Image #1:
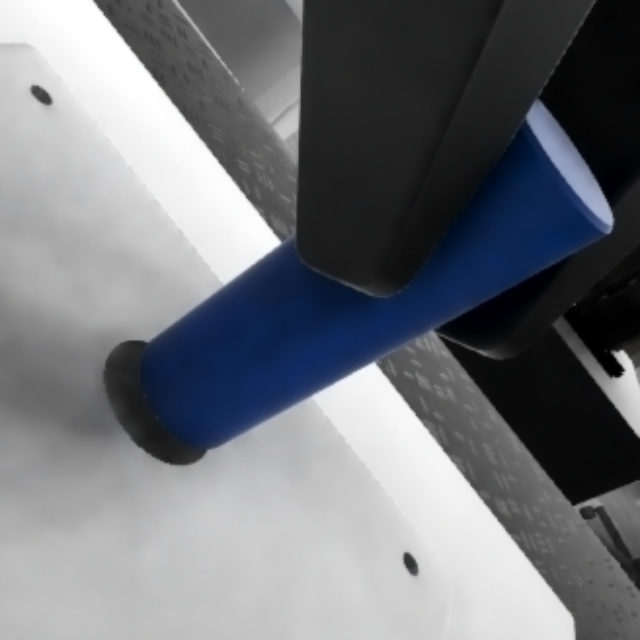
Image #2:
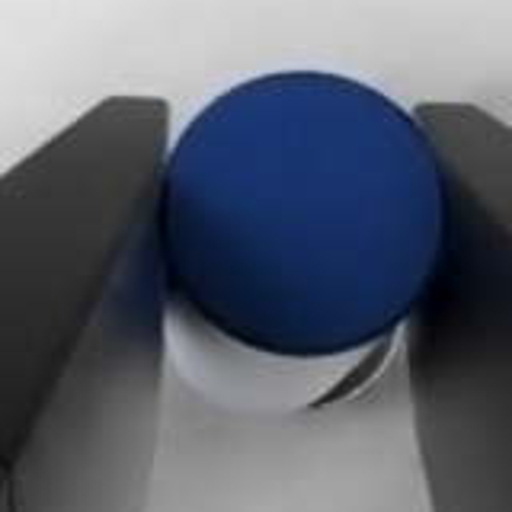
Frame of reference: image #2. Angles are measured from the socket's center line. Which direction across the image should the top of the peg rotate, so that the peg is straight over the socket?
Left
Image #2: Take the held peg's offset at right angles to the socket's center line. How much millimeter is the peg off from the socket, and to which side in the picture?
3 mm to the left
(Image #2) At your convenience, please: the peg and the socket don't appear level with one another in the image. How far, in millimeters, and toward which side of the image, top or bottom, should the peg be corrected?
Toward the top, 1 mm
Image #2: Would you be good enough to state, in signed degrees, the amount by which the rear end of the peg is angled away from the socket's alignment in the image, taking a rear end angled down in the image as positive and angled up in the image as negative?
-4°
